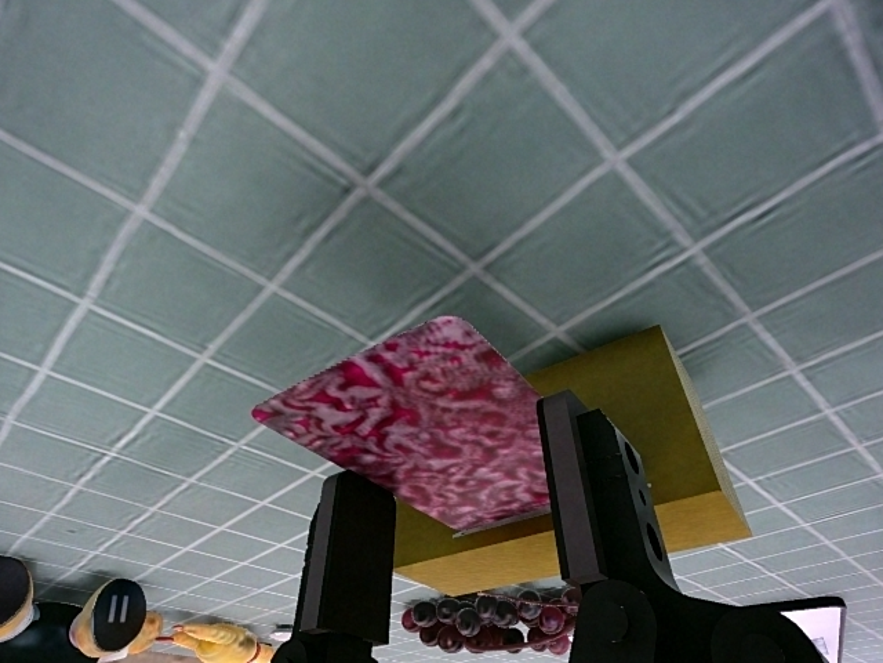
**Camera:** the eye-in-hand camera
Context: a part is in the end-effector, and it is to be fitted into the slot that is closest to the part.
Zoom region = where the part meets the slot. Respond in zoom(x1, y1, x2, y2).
zoom(250, 223, 690, 663)
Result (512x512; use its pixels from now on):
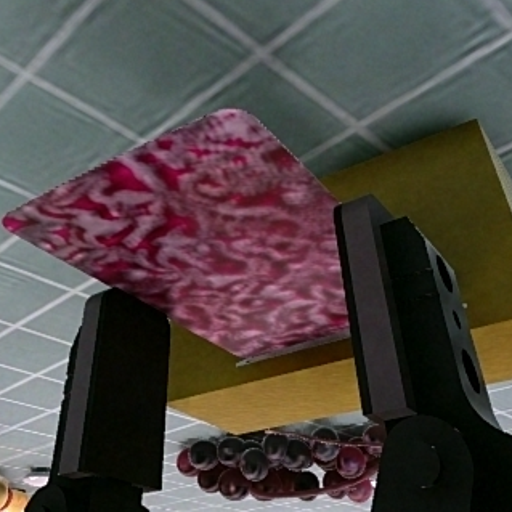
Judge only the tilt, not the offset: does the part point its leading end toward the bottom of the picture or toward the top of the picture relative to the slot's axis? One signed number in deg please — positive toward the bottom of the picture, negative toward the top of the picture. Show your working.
Leading end at (336, 334)
50 mm back along its center line: (224, 254)
If it were straight, that would be at (226, 252)
The difference has a component of 2.0 px toward the bottom of the picture
At about 4.9 px/mm, that's 2.0 / 4.9 = 0.4 mm
Its back end leans asin(0.4 / 50) = 0° that way
Answer: 0
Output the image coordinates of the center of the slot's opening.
(340, 333)
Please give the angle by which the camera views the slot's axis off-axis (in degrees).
32
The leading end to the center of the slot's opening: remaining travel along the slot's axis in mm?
1.5 mm
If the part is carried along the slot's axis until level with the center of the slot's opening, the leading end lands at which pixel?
(339, 335)
